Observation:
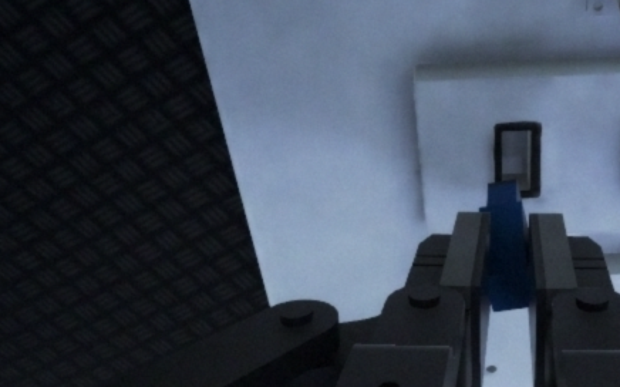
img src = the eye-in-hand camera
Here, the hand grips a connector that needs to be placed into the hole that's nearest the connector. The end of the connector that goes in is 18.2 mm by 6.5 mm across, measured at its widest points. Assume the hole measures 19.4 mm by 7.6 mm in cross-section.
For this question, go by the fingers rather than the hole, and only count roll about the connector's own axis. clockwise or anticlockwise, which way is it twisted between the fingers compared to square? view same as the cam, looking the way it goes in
anticlockwise
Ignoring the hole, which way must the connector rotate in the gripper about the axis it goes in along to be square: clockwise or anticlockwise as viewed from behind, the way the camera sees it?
clockwise
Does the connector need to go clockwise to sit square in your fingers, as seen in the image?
Yes
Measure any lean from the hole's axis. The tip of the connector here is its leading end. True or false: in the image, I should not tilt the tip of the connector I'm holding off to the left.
False
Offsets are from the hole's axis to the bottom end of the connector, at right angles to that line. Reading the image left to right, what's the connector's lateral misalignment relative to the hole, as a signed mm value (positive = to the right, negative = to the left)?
-3.0 mm
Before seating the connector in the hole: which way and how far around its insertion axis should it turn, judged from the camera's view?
clockwise 11.3°
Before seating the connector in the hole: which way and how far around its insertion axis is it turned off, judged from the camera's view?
counterclockwise 11.3°
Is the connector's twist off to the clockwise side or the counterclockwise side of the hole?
counterclockwise
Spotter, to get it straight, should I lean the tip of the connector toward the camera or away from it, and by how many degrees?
Toward the camera, 1.7°
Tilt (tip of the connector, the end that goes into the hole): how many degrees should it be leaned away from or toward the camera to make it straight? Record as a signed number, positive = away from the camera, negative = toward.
-1.7°
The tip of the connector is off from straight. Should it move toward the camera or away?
toward
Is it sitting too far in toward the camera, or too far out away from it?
Too far in toward the camera
